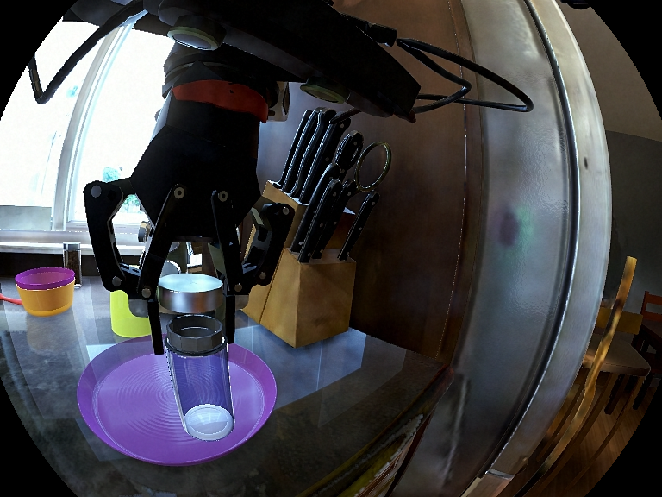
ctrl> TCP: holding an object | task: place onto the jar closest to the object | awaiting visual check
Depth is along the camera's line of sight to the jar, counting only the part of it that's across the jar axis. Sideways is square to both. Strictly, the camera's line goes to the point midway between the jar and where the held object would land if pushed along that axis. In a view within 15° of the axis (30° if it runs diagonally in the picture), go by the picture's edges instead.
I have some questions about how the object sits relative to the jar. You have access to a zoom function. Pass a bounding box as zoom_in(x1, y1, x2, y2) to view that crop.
zoom_in(120, 270, 220, 370)
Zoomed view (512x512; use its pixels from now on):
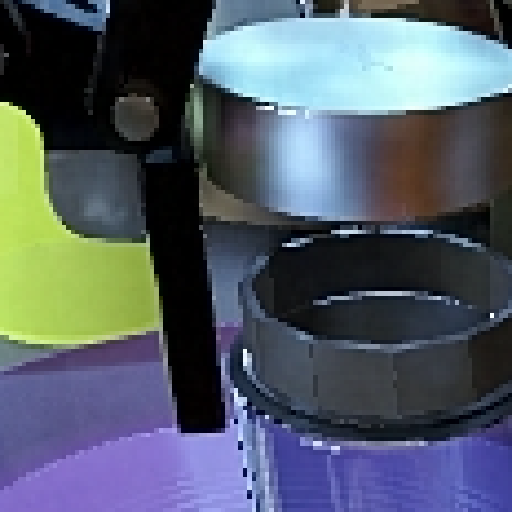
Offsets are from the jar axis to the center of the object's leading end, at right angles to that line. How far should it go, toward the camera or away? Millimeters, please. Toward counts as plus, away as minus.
+5.8 mm
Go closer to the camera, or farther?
Closer.
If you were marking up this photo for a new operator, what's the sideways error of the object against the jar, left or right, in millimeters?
Left, 2.0 mm
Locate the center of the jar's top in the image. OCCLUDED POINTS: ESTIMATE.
(383, 282)
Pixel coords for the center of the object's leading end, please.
(361, 154)
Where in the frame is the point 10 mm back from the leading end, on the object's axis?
(360, 77)
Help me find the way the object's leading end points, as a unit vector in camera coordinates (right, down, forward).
[-0.12, 0.99, 0.10]
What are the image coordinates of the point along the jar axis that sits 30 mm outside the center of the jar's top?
(375, 49)
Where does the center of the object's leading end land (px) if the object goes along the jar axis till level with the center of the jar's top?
(367, 264)
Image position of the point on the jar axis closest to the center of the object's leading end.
(377, 169)
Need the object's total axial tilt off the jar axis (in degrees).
1°
